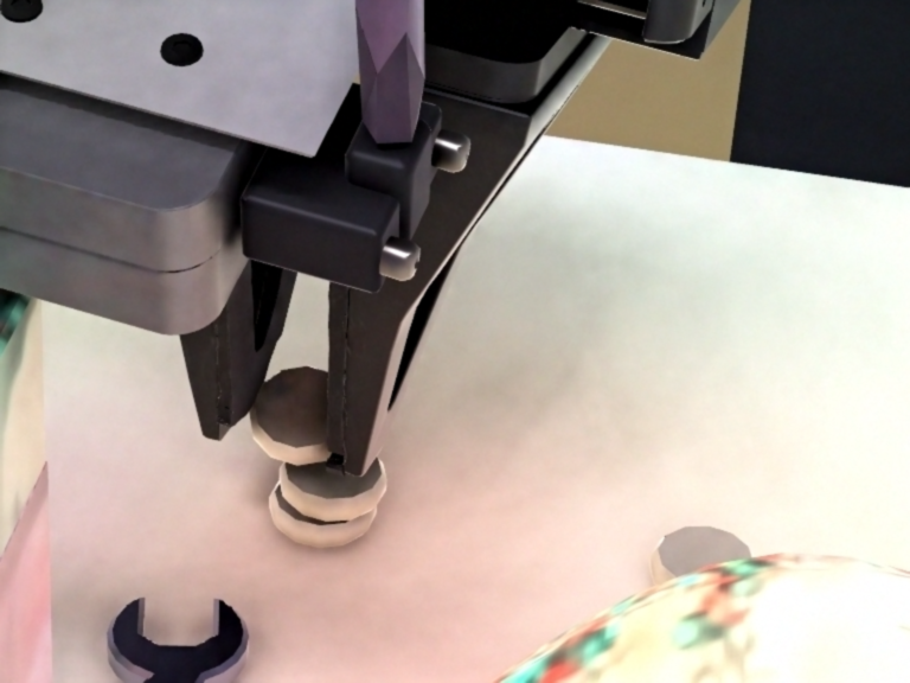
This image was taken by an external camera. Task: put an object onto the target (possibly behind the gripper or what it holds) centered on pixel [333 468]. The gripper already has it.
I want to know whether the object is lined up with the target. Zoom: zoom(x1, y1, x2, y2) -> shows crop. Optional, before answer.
zoom(180, 310, 470, 600)
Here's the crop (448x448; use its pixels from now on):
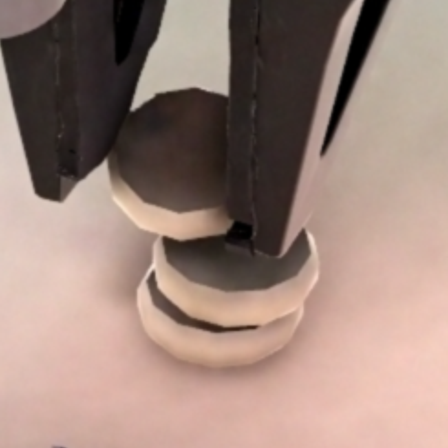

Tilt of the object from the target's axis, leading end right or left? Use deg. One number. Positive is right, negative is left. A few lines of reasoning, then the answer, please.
Leading end at (190, 173)
10 mm back along its center line: (184, 120)
If it were straight, that would be at (193, 91)
The difference has a component of 7.6 px left
At about 10.36 px/mm, that's 7.6 / 10.36 = 0.7 mm
Its upper end leans asin(0.7 / 10) = 4° that way, so its leading end points right
Answer: 4

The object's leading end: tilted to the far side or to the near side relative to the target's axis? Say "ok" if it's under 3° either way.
far side

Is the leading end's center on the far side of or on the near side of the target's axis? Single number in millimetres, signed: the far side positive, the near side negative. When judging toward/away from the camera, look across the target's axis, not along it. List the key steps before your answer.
Leading end at (190, 173), target at (236, 245)
Gap along the axis ≈ 5.4 mm
Pushed straight on, it lands at (189, 217)
Its miss has a component of 26.6 px to the far side
Scale that way ≈ 6.22 px/mm
Offset = 26.6 / 6.22 = 4.3 mm
Answer: 4.3

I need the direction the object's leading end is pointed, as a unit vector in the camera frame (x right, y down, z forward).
[0.02, 0.54, 0.84]

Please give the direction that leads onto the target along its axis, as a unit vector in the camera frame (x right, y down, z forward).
[-0.06, 0.81, 0.58]

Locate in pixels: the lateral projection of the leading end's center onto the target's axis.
(238, 202)
